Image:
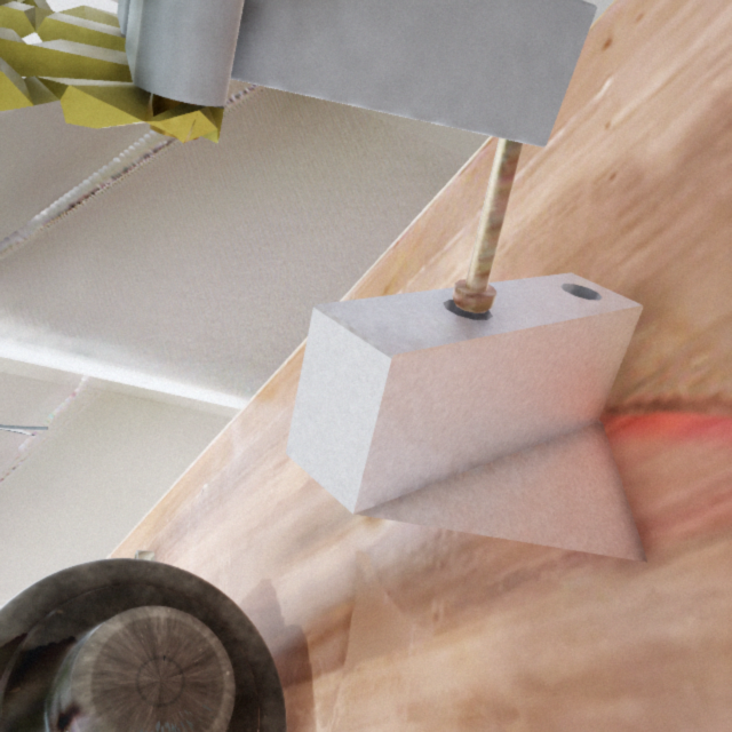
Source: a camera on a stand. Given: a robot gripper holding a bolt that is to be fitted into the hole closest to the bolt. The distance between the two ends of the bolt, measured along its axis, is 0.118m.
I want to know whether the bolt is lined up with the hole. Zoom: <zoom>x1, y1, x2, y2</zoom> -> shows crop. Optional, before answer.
<zoom>350, 150, 570, 370</zoom>
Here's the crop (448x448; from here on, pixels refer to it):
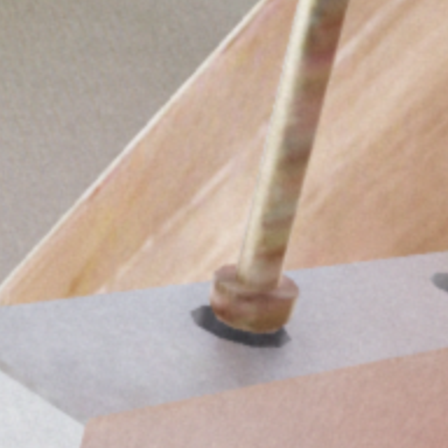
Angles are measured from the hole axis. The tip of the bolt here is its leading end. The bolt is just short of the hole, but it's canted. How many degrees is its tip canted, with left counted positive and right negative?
-2°
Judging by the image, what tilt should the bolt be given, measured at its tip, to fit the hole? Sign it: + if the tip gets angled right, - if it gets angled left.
-2°
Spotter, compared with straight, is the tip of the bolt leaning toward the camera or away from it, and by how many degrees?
Away from the camera, 4°
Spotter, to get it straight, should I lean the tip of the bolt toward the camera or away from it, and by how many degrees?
Toward the camera, 4°
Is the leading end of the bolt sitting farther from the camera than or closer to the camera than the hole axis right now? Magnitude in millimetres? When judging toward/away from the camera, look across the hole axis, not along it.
2 mm farther
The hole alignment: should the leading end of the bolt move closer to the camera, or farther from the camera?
closer
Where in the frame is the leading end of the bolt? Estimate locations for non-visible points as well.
(248, 317)
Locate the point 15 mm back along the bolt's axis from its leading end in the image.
(282, 177)
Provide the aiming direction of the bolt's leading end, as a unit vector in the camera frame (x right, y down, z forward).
[-0.15, 0.86, 0.48]
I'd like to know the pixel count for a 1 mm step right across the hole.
10.0
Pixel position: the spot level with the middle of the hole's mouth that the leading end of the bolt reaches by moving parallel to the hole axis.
(247, 321)
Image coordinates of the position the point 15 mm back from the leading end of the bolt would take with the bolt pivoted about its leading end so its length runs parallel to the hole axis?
(289, 176)
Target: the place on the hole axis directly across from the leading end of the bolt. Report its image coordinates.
(241, 322)
